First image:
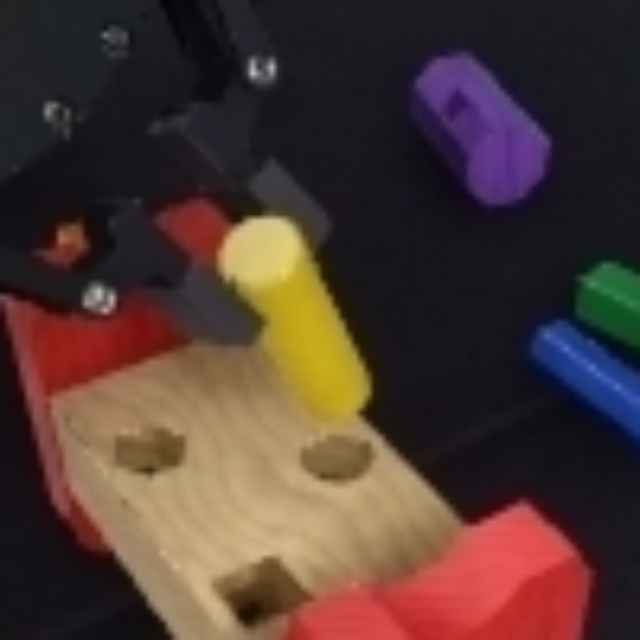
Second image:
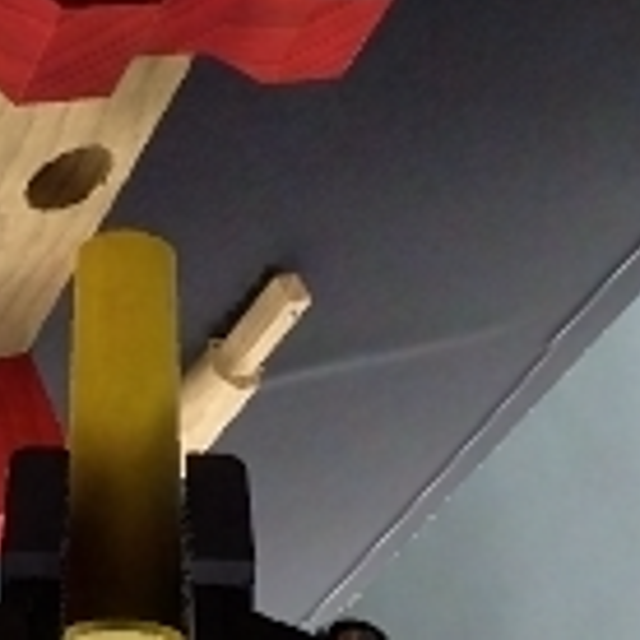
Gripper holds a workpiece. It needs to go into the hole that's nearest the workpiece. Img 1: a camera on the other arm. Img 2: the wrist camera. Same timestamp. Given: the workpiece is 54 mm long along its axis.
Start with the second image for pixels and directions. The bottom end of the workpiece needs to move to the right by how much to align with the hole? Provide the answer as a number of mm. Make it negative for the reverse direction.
-3
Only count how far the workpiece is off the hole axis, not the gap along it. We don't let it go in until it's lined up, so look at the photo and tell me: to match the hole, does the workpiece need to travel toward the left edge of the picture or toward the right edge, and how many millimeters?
Toward the left edge, 3 mm
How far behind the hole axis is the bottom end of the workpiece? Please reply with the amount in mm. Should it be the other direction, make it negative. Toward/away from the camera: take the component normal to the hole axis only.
-1
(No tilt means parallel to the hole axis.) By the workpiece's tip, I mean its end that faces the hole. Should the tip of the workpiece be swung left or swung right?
It should be swung left.
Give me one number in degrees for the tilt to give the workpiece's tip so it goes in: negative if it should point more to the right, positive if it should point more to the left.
+24°
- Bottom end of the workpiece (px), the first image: [335, 392]
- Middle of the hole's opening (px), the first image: [337, 457]
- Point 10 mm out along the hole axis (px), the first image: [336, 423]
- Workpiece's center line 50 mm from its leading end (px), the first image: [265, 262]
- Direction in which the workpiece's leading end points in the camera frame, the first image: [0.22, 0.34, 0.91]
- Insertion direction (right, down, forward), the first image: [-0.01, 0.67, 0.75]
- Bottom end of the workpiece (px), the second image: [125, 251]
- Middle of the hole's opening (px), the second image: [70, 178]
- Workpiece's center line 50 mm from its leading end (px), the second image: [123, 612]
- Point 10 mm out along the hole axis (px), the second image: [95, 229]
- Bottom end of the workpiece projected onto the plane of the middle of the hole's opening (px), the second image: [84, 167]
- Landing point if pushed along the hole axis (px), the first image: [336, 448]
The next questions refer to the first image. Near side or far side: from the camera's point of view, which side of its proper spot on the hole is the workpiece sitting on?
Far side
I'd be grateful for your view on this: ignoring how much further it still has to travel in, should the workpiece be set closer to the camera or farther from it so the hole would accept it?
closer
